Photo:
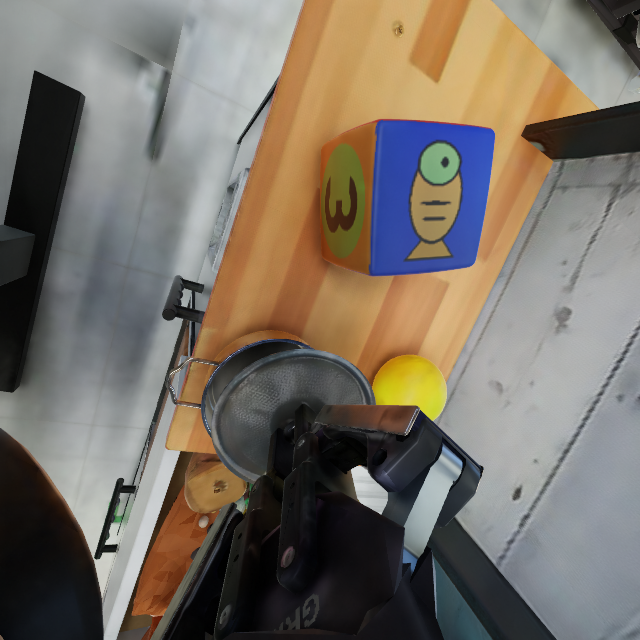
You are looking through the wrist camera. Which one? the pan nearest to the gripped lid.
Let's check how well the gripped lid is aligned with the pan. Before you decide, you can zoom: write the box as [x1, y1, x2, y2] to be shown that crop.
[160, 240, 460, 540]
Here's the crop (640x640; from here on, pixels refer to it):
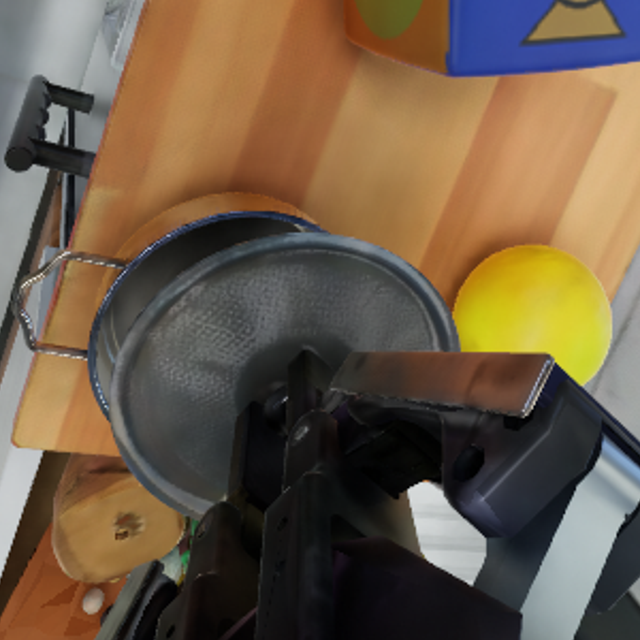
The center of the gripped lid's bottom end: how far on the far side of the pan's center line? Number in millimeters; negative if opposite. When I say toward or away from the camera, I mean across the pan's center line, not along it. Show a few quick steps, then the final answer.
Leading end at (292, 389), pan at (240, 345)
Gap along the axis ≈ 46.4 mm
Pushed straight on, it lands at (255, 309)
Its miss has a component of 26.1 px to the near side
Scale that way ≈ 2.47 px/mm
Offset = 26.1 / 2.47 = 10.6 mm
Answer: -10.6
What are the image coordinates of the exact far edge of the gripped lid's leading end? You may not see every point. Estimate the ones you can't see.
(342, 508)
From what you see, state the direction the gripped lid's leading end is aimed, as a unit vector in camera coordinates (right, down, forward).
[-0.21, -0.34, 0.92]
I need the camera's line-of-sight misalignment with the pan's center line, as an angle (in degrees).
34°
